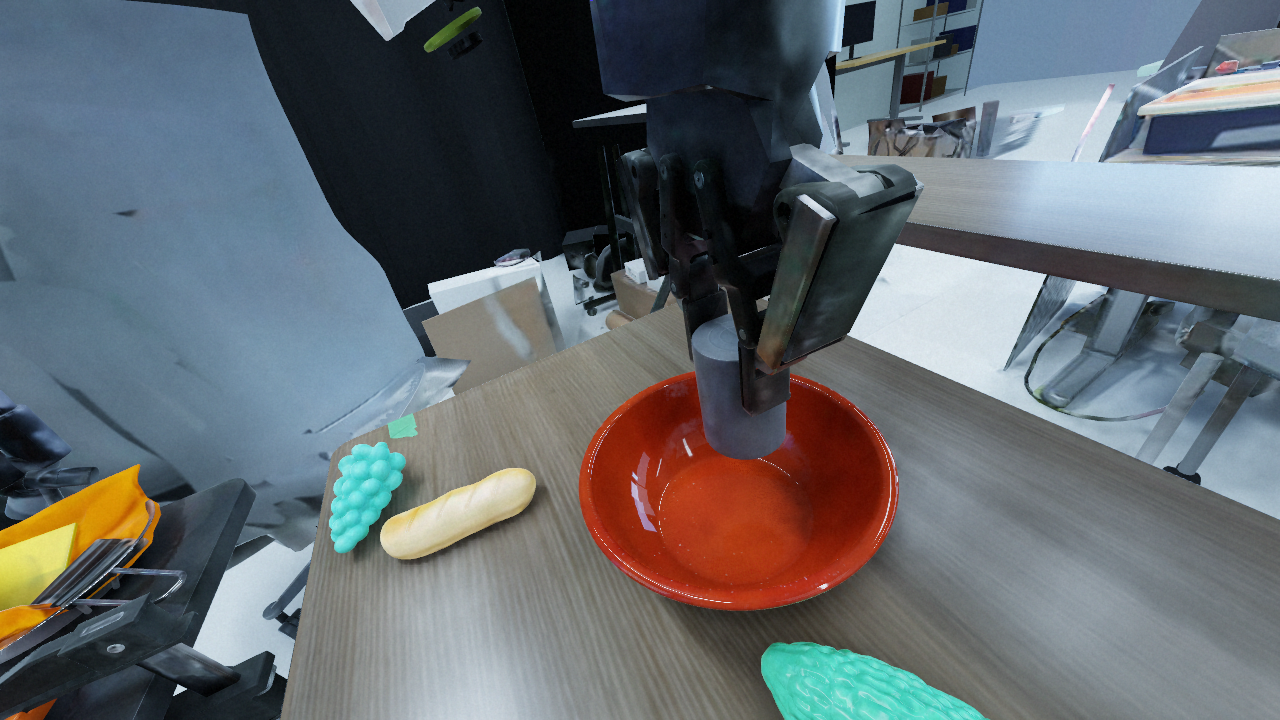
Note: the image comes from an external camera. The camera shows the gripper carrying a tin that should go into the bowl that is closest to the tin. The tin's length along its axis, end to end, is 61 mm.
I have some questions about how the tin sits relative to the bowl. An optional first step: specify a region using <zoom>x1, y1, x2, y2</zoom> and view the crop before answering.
<zoom>330, 30, 1020, 720</zoom>
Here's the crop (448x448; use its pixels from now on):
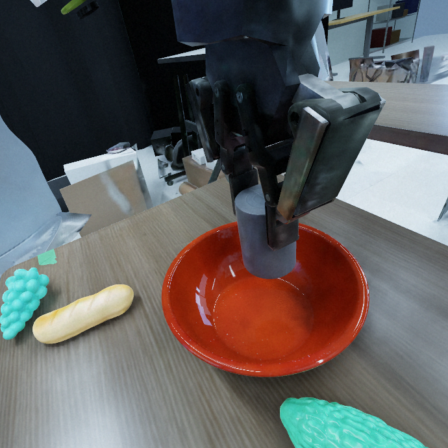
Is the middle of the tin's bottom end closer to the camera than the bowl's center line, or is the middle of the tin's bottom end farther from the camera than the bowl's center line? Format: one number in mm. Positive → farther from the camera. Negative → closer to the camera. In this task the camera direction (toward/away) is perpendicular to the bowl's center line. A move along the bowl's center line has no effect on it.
9.4
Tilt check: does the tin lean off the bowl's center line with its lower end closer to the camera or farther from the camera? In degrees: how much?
0°
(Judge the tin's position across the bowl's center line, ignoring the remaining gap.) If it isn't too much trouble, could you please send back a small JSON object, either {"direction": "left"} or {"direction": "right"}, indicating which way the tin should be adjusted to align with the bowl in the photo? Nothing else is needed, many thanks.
{"direction": "left"}
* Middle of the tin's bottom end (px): (269, 260)
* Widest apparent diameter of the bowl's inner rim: 192 px
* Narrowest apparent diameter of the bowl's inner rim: 144 px
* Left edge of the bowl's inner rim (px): (169, 278)
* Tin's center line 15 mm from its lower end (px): (268, 246)
